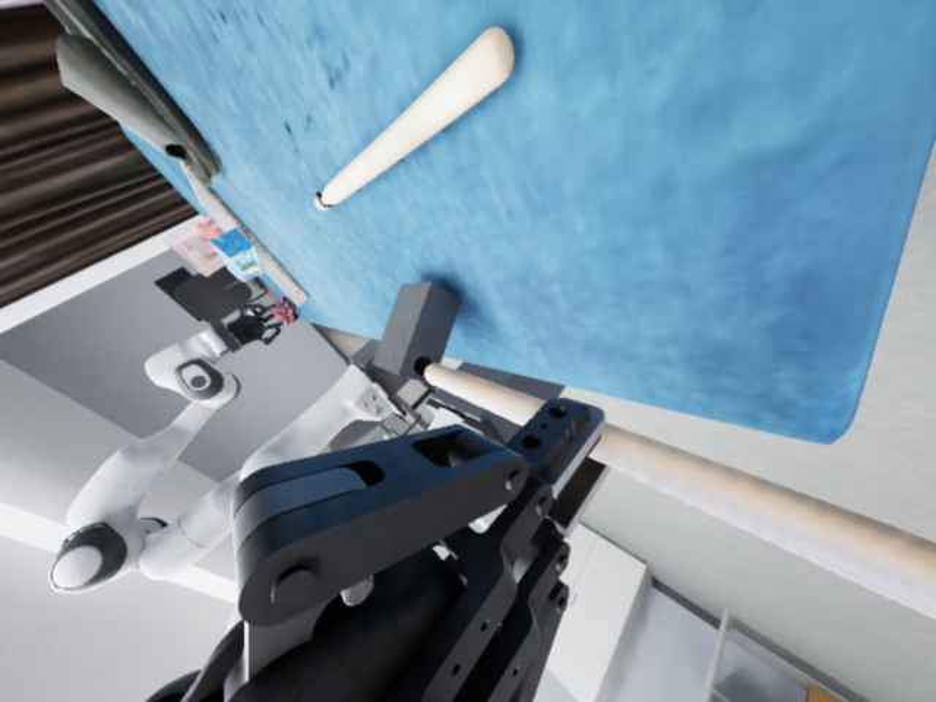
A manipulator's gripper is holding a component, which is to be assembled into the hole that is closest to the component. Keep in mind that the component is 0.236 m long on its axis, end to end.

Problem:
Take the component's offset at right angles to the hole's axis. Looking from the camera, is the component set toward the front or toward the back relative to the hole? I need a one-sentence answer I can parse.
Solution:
It is set toward the front.

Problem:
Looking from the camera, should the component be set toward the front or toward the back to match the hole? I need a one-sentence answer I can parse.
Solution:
It should be set toward the back.

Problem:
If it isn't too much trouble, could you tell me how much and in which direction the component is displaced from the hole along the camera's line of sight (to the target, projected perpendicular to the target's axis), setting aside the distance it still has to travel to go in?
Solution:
5 mm toward the camera

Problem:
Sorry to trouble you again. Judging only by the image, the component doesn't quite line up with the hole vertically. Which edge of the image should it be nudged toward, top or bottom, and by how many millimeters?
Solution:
Top, 2 mm

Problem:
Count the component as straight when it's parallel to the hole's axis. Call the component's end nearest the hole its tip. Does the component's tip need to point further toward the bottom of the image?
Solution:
Yes

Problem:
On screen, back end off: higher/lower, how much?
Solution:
Lower, 2°

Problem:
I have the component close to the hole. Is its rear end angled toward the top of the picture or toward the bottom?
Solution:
Bottom
